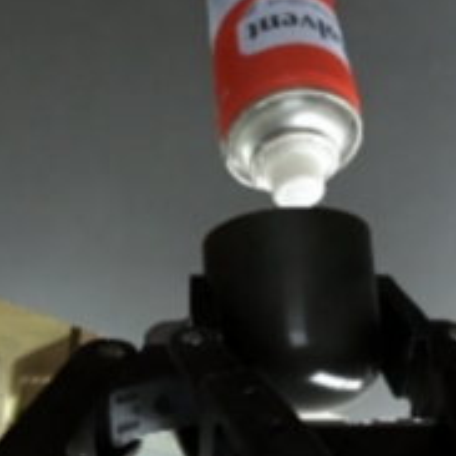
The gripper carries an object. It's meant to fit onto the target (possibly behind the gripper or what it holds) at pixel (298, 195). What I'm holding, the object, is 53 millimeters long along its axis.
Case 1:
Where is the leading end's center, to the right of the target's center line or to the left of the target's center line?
Left
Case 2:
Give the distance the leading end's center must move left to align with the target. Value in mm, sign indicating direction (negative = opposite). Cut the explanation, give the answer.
-7
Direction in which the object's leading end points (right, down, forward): [-0.01, -0.95, 0.30]
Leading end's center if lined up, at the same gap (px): (308, 251)
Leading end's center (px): (284, 242)
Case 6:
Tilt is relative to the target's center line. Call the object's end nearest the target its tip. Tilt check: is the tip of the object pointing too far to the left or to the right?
right
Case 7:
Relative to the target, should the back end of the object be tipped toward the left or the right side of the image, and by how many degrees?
Toward the right side, 4 degrees
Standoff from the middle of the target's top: 23 mm
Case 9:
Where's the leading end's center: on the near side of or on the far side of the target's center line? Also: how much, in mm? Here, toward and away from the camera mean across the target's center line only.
Near side, 7 mm
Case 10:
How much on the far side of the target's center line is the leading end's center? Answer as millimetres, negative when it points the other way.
-7
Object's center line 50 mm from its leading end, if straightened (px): (306, 395)
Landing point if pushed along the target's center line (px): (276, 185)
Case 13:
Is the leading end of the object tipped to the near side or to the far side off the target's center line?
Near side
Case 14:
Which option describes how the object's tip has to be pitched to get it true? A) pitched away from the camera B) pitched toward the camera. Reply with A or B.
A
